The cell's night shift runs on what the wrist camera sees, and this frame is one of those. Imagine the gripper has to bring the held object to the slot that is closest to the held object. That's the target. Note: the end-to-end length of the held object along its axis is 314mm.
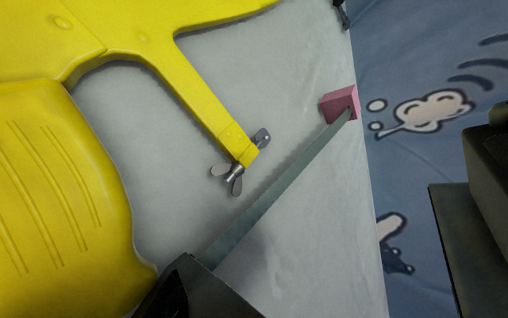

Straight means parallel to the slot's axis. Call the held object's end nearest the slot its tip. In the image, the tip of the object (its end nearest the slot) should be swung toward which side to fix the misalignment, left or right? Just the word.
left
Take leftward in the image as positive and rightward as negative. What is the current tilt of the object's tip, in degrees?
-11.2°
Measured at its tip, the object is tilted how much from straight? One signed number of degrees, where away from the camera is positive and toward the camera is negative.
+7.1°
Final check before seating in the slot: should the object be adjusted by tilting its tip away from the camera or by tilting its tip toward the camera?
It should be adjusted by tilting its tip 7.1° toward the camera.
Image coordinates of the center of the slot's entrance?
[350, 110]
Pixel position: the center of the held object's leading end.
[349, 112]
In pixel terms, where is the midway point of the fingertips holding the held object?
[188, 274]
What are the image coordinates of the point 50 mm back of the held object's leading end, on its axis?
[330, 132]
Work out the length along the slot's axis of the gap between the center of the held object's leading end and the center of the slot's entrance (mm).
2.7 mm
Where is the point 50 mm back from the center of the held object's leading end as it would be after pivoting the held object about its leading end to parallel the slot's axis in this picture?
[339, 140]
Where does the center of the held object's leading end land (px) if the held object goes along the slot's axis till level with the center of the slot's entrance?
[350, 110]
